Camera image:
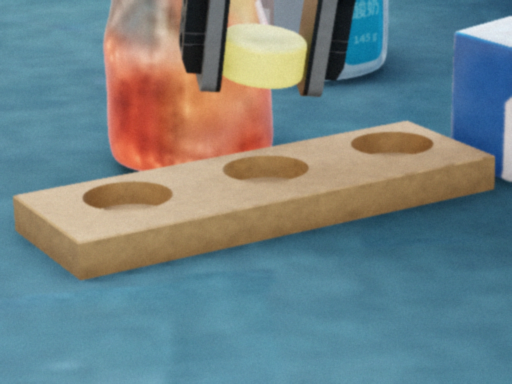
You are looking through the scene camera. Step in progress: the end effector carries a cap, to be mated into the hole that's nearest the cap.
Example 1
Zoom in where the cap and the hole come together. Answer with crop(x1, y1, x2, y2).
crop(90, 0, 370, 280)
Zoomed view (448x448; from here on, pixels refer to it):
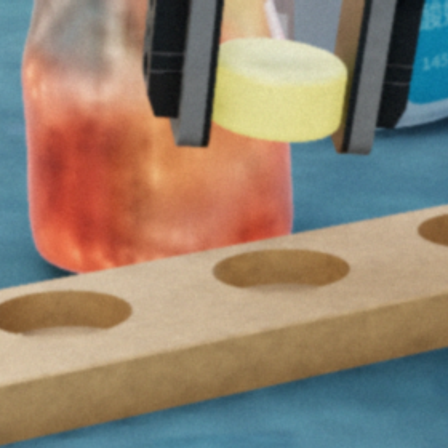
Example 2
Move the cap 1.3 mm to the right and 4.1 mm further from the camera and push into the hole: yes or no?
No. Tilt the cap's rear end 8.4 degrees to the left and 5.3 degrees further from the camera, pivoting on its lower end. Then make that move, and guide it straight in.
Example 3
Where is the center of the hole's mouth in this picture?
(281, 269)
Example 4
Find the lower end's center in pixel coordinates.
(271, 119)
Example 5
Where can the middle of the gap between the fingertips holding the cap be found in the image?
(271, 106)
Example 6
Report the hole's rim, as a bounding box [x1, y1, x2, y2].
[212, 249, 349, 291]
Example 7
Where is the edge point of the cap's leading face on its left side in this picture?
(203, 111)
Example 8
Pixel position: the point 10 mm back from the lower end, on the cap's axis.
(277, 75)
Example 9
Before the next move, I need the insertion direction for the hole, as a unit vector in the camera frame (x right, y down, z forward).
[0.02, 0.95, 0.32]
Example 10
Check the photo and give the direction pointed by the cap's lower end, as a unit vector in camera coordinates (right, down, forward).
[-0.13, 0.91, 0.40]
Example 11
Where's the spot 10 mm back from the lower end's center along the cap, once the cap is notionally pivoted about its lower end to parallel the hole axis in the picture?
(270, 73)
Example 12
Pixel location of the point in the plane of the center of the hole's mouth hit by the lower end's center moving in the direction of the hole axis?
(275, 275)
